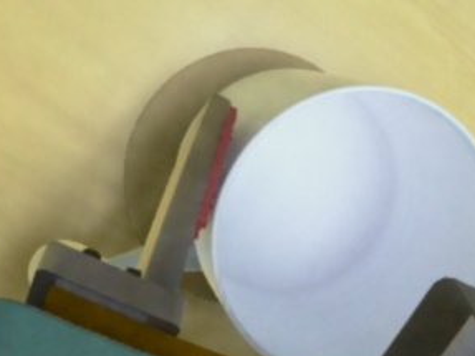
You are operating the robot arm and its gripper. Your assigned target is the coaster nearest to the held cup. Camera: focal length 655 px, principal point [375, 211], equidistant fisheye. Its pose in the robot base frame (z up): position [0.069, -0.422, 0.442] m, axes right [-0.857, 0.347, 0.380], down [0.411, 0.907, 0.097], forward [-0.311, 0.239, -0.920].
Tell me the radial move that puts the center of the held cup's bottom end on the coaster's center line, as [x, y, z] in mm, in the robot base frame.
[9.7, -5.8, 0.0]
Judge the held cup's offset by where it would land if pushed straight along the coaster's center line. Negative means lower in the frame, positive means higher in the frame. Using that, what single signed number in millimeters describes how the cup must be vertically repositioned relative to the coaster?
+2 mm
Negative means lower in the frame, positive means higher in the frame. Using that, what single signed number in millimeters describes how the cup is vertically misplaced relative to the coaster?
-2 mm
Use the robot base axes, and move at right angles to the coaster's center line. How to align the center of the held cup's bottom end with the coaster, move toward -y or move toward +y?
-y
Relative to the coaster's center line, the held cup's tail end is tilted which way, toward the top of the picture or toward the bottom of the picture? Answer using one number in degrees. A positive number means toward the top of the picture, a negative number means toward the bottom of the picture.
-6
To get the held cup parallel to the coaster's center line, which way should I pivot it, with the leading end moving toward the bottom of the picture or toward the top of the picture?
down
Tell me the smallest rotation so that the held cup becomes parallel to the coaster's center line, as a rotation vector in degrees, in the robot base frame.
[4, -5, 0]
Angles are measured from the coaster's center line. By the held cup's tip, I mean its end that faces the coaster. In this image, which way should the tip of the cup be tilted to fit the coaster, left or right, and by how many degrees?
Left, 3 degrees
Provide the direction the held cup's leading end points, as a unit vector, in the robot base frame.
[-0.08, -0.08, -0.99]
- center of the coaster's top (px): [255, 178]
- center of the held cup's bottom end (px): [287, 183]
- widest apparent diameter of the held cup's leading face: 226 px
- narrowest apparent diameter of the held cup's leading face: 216 px
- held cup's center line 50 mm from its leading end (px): [322, 209]
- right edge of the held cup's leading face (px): [394, 181]
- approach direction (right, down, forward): [-0.38, -0.10, 0.92]
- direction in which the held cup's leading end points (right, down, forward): [-0.34, -0.20, 0.92]
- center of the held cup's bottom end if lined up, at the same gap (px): [259, 179]
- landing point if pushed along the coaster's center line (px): [283, 182]
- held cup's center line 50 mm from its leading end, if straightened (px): [329, 192]
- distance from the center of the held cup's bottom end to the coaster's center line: 11 mm
